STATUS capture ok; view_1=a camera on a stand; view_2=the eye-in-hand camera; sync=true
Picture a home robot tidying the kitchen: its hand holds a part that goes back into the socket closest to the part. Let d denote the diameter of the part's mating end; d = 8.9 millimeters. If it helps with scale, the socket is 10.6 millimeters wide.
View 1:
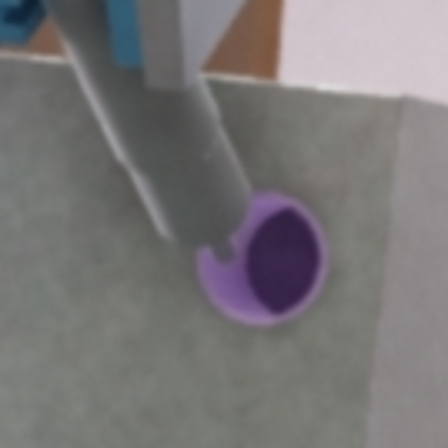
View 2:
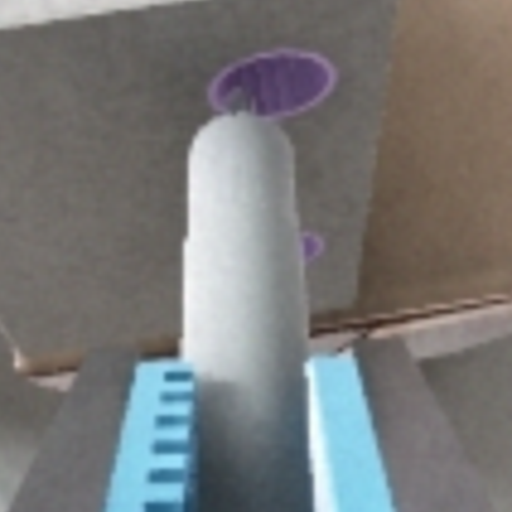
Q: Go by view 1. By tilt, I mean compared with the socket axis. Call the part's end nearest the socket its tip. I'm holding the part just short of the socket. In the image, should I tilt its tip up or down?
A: Up

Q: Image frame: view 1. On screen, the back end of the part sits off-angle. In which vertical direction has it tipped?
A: Up

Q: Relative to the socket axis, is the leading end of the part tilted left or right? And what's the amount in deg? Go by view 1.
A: right, 3°

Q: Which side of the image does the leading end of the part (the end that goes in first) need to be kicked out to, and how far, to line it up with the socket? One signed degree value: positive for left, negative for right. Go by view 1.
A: 3°
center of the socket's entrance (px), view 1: [261, 258]
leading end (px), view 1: [228, 258]
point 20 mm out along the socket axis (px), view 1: [211, 251]
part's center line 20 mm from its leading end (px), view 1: [172, 142]
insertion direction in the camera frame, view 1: [0.15, -0.01, 0.99]
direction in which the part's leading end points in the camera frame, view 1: [0.18, 0.47, 0.86]
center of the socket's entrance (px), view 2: [272, 87]
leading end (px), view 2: [240, 95]
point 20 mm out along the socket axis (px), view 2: [306, 289]
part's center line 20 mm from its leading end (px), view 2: [243, 233]
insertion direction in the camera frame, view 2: [-0.15, -0.97, 0.20]
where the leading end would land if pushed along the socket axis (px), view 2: [239, 93]
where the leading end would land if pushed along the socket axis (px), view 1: [228, 258]

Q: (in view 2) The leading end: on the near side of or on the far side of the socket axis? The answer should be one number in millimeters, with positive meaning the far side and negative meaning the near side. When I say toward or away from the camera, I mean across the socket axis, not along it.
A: 0.1
